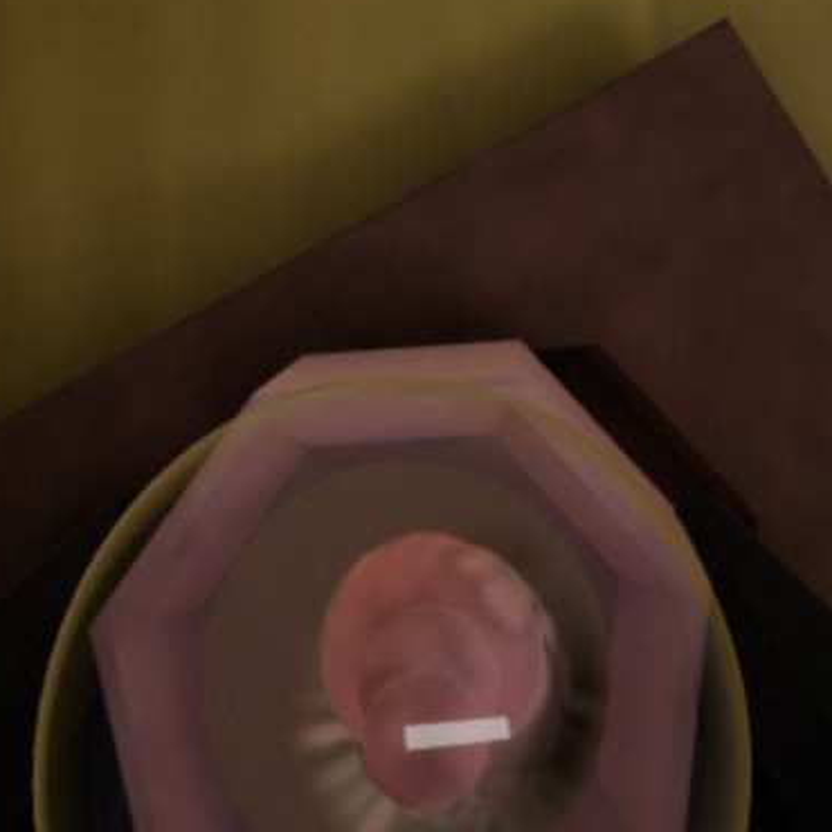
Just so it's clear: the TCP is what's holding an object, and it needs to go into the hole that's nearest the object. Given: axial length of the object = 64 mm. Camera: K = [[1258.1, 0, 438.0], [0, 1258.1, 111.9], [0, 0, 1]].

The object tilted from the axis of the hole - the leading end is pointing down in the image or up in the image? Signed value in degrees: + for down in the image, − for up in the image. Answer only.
0

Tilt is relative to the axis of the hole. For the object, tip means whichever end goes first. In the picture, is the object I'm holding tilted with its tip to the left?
No

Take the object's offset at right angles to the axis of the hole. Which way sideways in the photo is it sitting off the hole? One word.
left

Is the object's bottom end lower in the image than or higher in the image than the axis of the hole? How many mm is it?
2.4 mm higher

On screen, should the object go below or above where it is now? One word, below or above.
below
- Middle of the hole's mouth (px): (504,603)
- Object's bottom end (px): (427,583)
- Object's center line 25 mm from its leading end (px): (419,635)
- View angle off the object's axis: 9°
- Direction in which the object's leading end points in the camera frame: [0.02, 0.20, 0.98]
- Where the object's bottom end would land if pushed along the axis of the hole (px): (426,579)
